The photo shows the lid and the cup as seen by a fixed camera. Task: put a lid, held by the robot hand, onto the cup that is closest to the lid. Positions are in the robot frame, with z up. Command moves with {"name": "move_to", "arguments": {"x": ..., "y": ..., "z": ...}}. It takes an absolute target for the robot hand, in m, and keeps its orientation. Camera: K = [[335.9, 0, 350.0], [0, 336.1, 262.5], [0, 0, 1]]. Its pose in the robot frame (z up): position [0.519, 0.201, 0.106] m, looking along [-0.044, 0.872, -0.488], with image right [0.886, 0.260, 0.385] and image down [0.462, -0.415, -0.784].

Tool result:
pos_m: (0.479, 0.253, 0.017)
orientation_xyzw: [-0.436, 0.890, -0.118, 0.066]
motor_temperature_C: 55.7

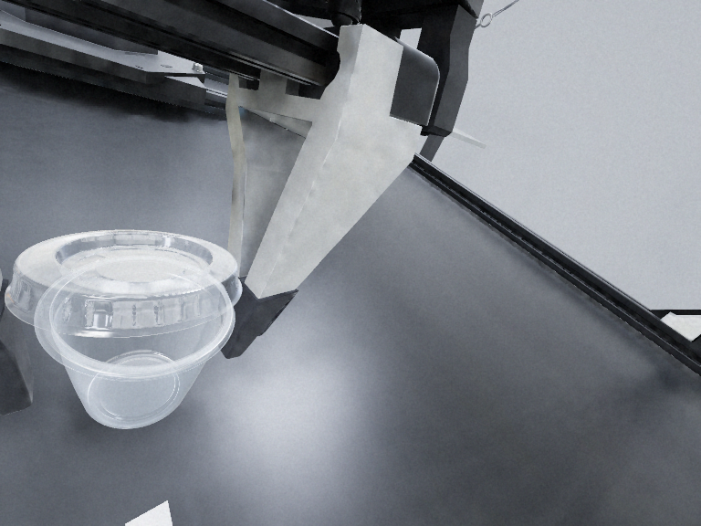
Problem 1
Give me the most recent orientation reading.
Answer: [-0.436, 0.890, -0.118, 0.066]

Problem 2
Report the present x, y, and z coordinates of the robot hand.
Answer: (0.479, 0.253, 0.017)

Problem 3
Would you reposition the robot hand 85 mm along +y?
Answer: {"name": "move_to", "arguments": {"x": 0.479, "y": 0.338, "z": 0.017}}
